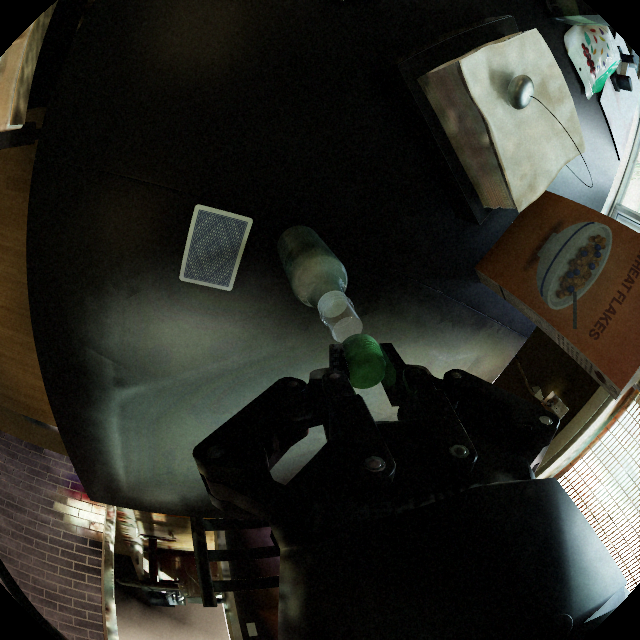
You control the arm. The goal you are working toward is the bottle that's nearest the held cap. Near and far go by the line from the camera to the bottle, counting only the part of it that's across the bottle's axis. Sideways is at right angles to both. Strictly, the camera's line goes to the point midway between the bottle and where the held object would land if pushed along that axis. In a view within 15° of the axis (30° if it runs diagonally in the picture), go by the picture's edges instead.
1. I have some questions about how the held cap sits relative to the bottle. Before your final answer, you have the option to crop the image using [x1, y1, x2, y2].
[290, 280, 400, 390]
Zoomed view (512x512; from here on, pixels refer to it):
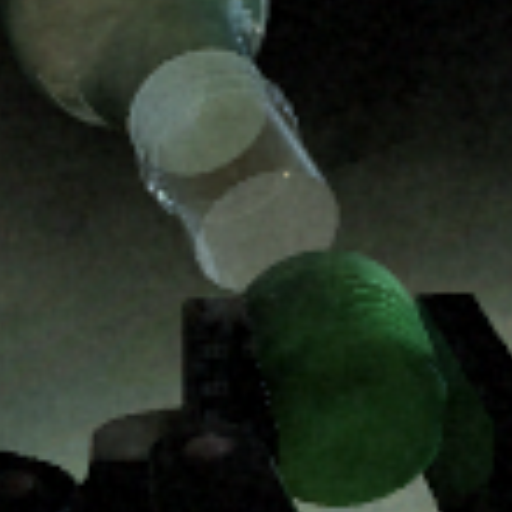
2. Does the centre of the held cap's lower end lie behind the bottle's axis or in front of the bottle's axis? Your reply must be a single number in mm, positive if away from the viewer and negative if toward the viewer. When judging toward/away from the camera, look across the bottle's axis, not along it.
6.6
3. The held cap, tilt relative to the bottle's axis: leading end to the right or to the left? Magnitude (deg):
right, 5.9 degrees
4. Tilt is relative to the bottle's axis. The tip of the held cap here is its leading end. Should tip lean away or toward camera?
toward
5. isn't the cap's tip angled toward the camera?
no
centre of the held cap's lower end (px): [320, 333]
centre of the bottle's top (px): [268, 233]
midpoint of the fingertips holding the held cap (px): [326, 364]
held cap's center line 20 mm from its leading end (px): [346, 415]
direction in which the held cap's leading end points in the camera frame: [-0.04, -0.40, 0.92]
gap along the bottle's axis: 15.0 mm
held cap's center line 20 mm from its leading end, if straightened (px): [378, 437]
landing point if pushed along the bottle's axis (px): [282, 264]
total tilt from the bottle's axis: 17.4 degrees
